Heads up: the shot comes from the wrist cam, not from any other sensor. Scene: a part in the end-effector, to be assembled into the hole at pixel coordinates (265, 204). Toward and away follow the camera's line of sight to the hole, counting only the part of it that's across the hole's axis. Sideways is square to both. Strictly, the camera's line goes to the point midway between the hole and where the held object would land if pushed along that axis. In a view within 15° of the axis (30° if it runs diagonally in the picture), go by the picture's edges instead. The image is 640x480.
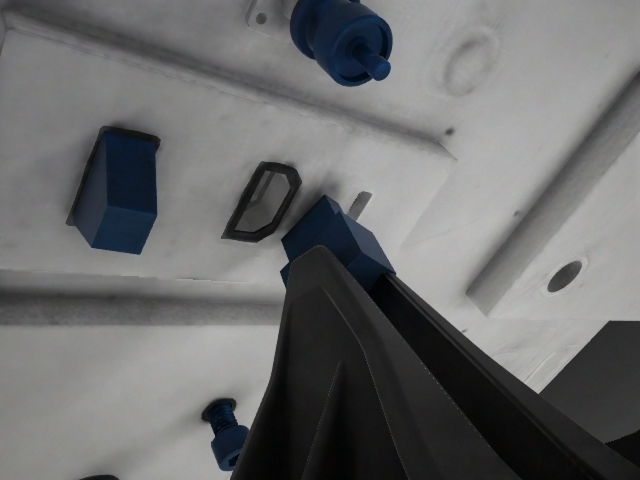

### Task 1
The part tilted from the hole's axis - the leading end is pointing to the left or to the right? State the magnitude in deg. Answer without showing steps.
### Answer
Right, 7°
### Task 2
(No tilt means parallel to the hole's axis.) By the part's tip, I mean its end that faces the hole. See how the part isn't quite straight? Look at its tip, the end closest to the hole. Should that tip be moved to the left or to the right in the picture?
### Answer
Left
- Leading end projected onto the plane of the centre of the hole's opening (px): x=306, y=214
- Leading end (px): x=313, y=224
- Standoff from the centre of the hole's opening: 3.8 mm
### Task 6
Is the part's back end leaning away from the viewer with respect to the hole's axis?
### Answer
No
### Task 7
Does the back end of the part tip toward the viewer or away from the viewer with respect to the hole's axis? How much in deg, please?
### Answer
Toward, 10°
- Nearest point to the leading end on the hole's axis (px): x=272, y=213
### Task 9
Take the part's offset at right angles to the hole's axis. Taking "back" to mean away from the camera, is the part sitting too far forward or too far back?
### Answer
too far back
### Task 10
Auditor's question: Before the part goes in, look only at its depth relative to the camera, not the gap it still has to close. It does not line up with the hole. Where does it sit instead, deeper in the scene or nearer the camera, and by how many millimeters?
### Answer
Deeper in the scene, 11.6 mm
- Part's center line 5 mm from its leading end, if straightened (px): x=322, y=236
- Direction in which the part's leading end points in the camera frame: [-0.28, -0.60, 0.75]
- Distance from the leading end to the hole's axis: 13.5 mm
